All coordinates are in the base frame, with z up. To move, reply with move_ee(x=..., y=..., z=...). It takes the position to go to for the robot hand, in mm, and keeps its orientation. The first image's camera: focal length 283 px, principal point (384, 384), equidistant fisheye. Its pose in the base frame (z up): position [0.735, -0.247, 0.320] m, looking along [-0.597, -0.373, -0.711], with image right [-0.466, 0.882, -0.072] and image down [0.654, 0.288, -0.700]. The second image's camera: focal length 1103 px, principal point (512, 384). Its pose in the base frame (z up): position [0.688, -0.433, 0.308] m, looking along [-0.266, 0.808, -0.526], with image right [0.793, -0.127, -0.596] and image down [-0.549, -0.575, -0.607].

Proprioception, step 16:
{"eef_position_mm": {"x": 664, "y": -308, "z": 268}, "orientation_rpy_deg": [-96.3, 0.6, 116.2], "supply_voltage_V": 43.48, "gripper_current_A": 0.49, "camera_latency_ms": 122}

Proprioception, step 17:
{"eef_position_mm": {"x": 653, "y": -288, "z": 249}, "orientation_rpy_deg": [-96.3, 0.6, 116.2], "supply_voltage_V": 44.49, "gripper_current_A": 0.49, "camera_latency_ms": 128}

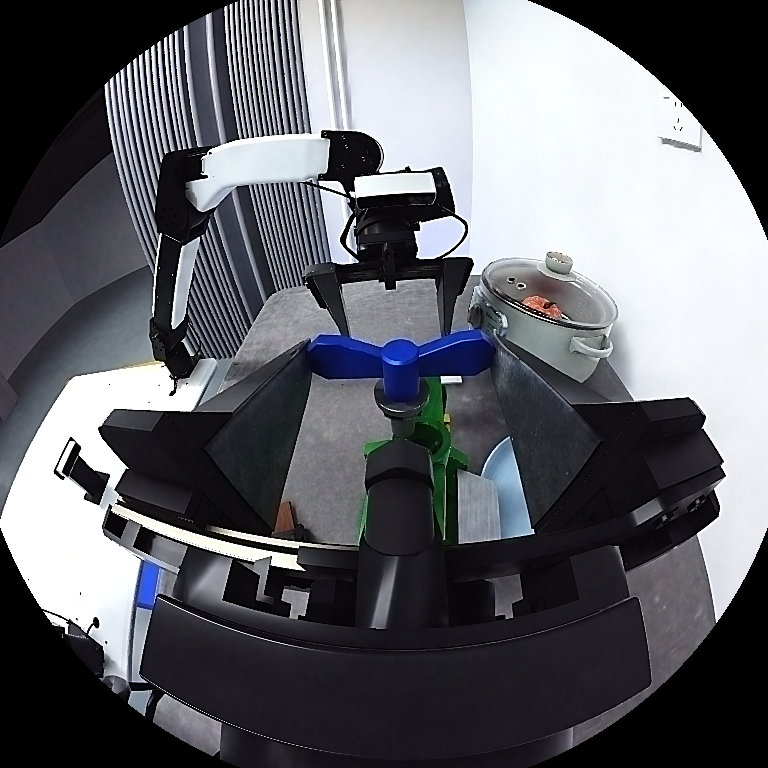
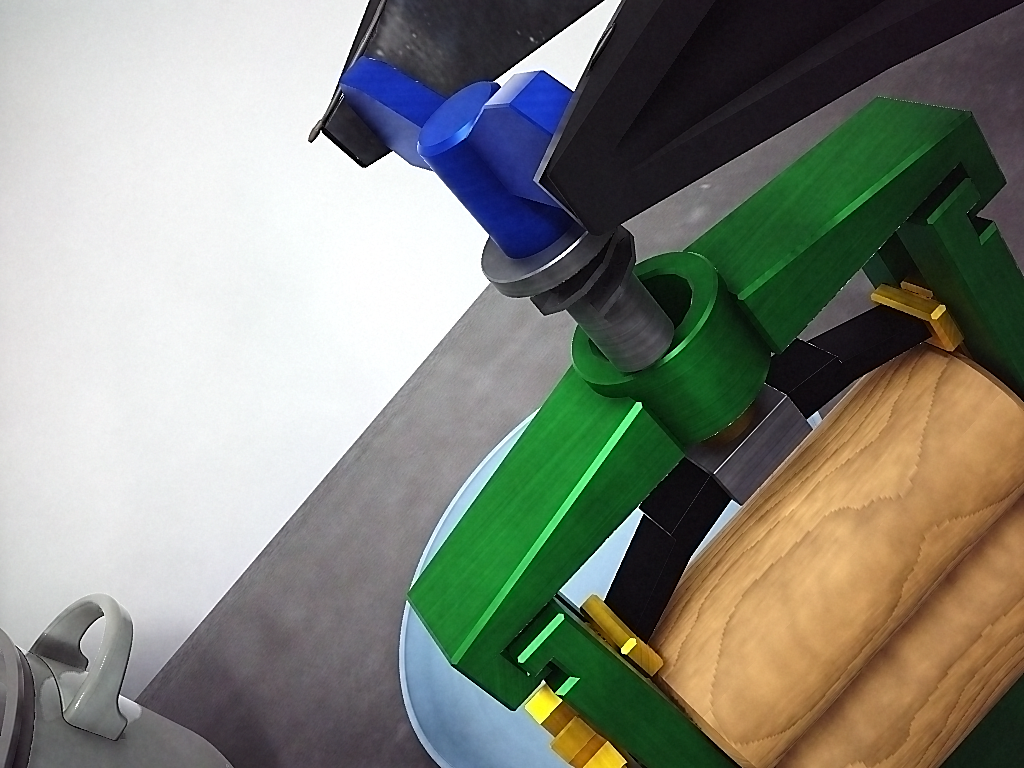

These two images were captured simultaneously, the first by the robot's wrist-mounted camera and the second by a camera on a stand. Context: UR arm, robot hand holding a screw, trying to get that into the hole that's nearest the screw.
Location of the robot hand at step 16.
{"x": 664, "y": -308, "z": 268}

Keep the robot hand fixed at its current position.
move_ee(x=653, y=-288, z=249)

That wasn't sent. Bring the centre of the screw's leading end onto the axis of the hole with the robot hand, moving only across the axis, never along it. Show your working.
Now at {"x": 653, "y": -288, "z": 249}
Move by {"x": 1, "y": 11, "z": 0}
x: 653 + 1 = 654
y: -288 + 11 = -277
z: 249 + 0 = 249
Final answer: move_ee(x=654, y=-277, z=249)
